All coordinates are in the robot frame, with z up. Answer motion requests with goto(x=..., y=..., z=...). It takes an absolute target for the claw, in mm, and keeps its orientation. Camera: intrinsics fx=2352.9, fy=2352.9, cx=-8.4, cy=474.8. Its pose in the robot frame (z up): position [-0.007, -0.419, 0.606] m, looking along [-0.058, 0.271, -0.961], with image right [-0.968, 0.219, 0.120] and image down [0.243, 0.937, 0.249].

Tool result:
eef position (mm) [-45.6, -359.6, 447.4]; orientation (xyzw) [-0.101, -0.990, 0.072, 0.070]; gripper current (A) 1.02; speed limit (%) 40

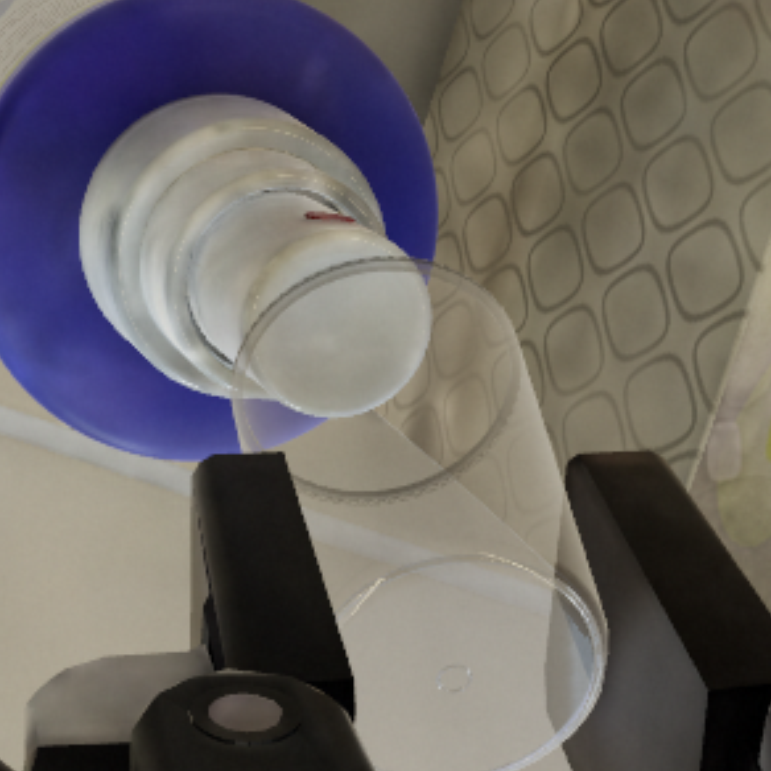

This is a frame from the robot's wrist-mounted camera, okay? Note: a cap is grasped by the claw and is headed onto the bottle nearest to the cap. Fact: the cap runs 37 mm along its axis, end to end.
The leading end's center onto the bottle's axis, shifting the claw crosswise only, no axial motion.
goto(x=-45.5, y=-362.7, z=447.4)
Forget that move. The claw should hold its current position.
goto(x=-45.6, y=-359.6, z=447.4)
